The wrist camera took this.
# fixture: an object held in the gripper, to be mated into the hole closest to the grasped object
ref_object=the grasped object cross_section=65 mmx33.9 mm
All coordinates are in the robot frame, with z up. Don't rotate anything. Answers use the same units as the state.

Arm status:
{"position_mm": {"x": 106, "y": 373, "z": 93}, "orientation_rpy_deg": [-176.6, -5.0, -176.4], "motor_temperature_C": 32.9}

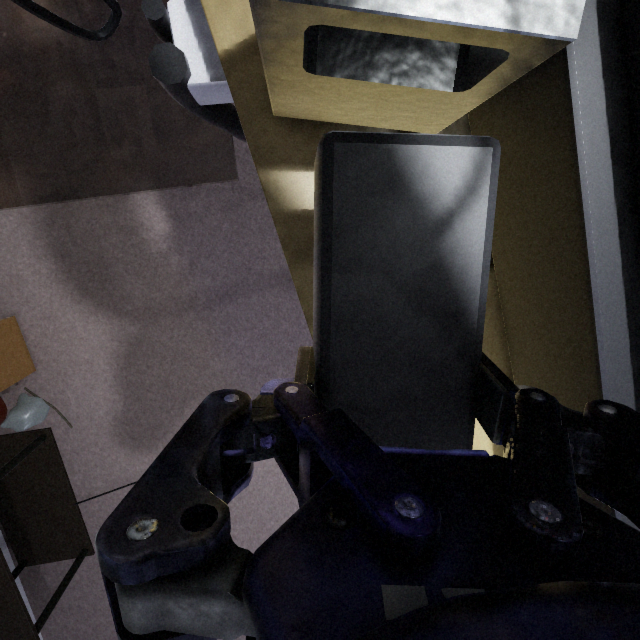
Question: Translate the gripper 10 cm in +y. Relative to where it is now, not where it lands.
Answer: {"x": 0, "y": 100, "z": 0}

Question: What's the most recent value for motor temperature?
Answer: 32.9 C
